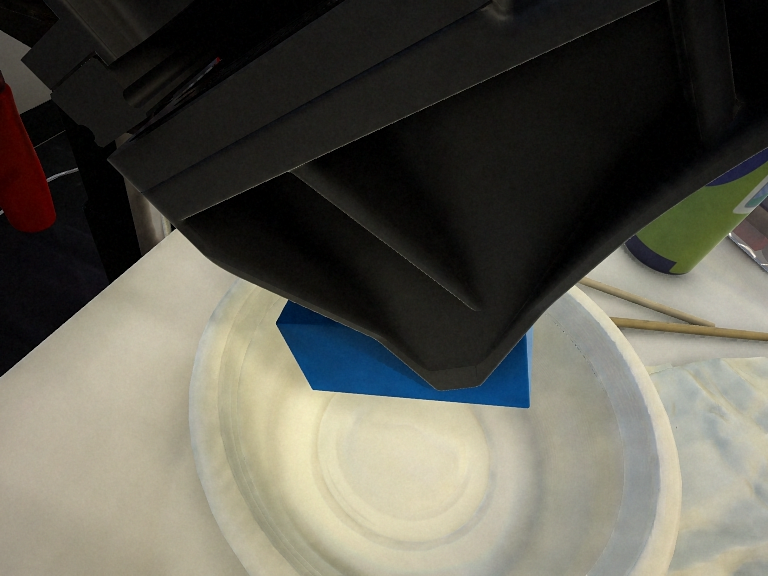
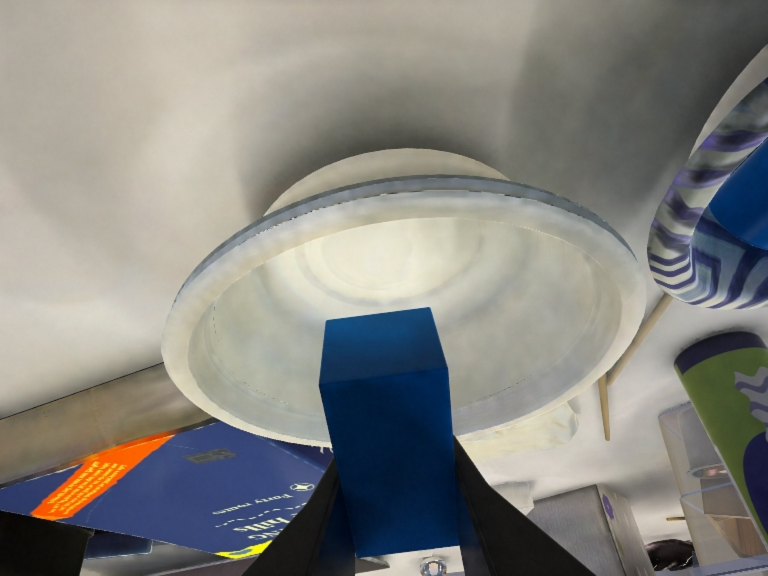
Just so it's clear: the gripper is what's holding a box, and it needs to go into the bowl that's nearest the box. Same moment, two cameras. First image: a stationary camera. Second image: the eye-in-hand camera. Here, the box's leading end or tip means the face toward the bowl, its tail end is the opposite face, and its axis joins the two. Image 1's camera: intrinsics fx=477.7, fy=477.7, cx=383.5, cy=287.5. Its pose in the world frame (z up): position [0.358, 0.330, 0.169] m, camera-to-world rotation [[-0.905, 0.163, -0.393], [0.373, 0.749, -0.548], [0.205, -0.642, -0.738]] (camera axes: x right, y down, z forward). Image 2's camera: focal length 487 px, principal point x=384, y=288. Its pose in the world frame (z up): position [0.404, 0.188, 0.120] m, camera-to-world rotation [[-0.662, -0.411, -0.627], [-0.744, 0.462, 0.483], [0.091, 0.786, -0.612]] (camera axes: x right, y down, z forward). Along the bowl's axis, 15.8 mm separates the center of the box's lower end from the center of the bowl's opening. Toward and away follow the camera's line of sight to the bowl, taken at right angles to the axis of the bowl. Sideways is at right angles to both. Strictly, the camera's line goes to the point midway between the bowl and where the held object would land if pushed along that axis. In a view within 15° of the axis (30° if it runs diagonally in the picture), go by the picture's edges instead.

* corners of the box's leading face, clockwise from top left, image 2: x=325, y=319, x=430, y=305, x=444, y=465, x=356, y=476
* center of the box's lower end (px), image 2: x=389, y=399
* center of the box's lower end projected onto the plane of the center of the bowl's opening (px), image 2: x=385, y=353
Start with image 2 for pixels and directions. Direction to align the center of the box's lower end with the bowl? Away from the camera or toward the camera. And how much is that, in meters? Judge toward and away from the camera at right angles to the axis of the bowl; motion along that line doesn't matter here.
away, 0.0117 m
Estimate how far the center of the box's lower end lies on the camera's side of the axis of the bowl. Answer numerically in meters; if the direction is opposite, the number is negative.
0.0117
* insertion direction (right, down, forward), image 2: [-0.09, -0.79, 0.61]
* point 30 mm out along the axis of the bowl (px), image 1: x=481, y=324
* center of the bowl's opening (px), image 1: x=447, y=378
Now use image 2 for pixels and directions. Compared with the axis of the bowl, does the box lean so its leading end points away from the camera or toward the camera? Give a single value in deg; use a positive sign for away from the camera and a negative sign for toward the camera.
25.9
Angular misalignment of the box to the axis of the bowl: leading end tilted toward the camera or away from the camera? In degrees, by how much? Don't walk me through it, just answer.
away, 25.9°
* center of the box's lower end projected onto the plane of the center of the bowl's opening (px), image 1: x=409, y=383
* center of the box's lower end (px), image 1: x=422, y=356
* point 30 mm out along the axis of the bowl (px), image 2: x=418, y=456
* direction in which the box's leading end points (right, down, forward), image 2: [-0.05, -0.44, 0.90]
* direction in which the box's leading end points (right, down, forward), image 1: [0.23, 0.72, 0.65]
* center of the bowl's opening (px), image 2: x=406, y=368
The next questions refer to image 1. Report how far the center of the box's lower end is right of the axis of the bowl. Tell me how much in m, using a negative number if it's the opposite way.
-0.0098
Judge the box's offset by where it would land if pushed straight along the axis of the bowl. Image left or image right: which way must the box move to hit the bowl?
Image right
